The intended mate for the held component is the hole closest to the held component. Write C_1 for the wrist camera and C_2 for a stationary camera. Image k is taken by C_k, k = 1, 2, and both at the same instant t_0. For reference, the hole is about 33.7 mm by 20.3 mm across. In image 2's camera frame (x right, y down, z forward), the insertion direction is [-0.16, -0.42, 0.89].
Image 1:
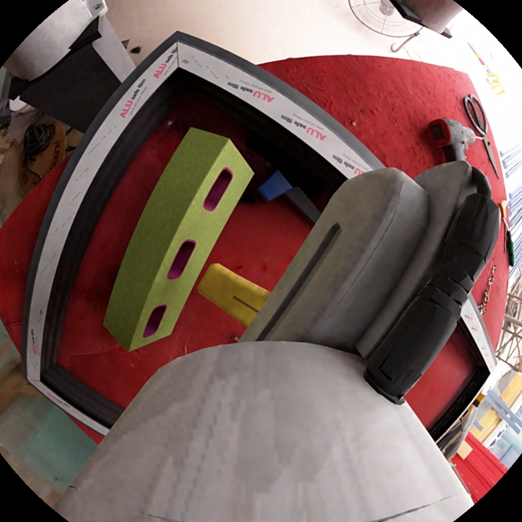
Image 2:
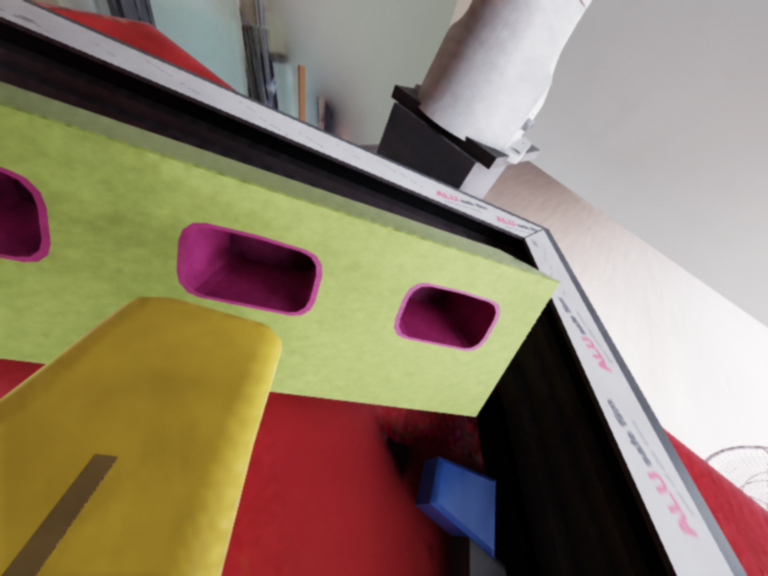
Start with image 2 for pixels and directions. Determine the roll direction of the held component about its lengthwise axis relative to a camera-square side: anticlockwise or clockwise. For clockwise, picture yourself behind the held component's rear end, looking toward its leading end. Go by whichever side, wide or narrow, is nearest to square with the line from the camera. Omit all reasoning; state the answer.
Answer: Anticlockwise
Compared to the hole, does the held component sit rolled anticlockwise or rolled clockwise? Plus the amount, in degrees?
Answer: 6 degrees clockwise
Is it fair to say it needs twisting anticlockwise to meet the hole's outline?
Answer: Yes
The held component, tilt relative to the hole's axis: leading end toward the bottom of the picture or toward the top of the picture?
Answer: Up
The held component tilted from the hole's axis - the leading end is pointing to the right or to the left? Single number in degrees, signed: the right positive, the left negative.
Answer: 6
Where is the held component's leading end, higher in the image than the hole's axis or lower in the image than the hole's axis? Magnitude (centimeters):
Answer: 0.24 cm lower
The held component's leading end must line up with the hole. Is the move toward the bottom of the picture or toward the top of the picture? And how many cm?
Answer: 0.24 cm up
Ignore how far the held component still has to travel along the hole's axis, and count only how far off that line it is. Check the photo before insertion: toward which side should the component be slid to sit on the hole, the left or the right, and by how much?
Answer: The right, 1.2 mm
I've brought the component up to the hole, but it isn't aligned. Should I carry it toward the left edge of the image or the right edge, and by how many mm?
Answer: The right edge, 1.2 mm
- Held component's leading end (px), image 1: (205, 275)
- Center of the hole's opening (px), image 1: (181, 259)
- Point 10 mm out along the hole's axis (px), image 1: (190, 266)
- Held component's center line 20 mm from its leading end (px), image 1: (226, 289)
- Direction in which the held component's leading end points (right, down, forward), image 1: [-0.85, -0.53, 0.02]
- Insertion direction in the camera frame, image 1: [-0.84, -0.50, 0.22]
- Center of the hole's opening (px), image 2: (252, 273)
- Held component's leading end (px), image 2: (216, 328)
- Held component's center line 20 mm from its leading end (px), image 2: (152, 424)
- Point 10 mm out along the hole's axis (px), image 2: (241, 287)
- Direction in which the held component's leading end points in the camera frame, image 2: [-0.05, -0.57, 0.82]
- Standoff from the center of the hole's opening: 2.42 cm
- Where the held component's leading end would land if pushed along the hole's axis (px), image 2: (250, 281)
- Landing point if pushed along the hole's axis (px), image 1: (183, 260)
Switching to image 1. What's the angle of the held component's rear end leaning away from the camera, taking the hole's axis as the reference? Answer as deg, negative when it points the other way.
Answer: 12
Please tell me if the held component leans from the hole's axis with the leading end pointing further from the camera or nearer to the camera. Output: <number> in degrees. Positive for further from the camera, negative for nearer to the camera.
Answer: -12
